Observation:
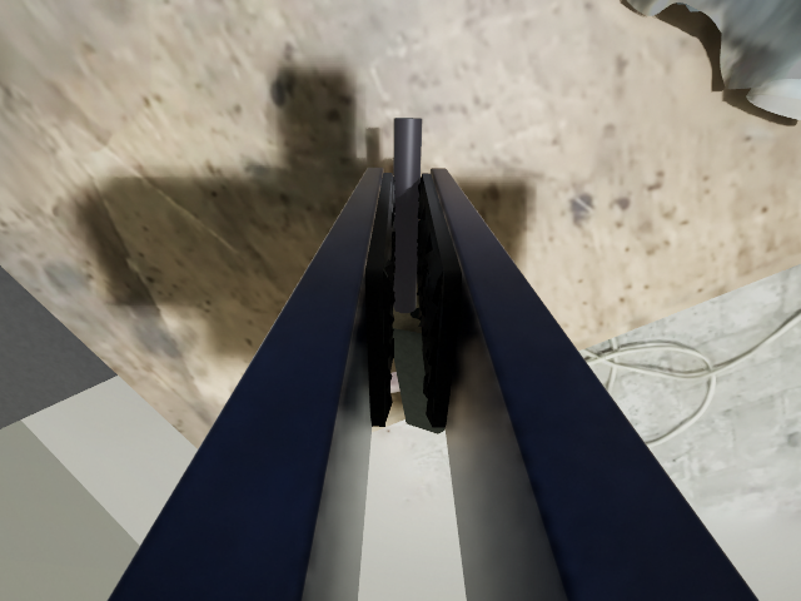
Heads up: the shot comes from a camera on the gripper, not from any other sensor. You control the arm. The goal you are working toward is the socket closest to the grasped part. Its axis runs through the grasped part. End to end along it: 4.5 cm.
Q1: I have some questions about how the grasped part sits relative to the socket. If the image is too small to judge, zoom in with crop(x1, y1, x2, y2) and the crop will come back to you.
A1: crop(310, 190, 490, 370)
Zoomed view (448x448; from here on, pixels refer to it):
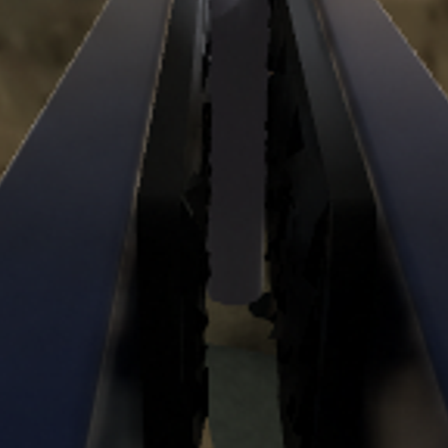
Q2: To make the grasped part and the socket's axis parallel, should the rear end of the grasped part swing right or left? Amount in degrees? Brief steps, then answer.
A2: Leading end at x=234, y=291
30 mm back along its center line: x=239, y=4
If it were straight, that would be at x=188, y=7
The difference has a component of 50.5 px right
At about 10.97 px/mm, that's 50.5 / 10.97 = 4.6 mm
Its rear end leans asin(4.6 / 30) = 9° that way, so its leading end points left
Answer: left, 9°
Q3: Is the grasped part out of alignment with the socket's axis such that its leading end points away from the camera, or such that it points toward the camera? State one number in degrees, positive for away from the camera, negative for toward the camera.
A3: +1
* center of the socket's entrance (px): x=277, y=304
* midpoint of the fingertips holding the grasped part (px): x=237, y=88
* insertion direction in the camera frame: [0.14, 0.88, 0.46]
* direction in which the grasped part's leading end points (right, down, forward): [-0.01, 0.88, 0.47]
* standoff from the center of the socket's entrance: 3.1 mm
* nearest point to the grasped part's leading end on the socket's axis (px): x=274, y=279
